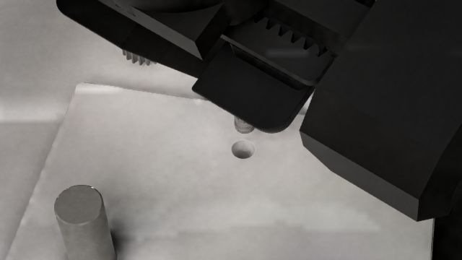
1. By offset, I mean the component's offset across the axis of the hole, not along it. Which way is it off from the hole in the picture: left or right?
Right

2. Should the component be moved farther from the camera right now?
No

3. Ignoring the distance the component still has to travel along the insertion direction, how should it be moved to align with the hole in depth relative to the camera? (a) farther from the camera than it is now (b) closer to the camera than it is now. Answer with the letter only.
b
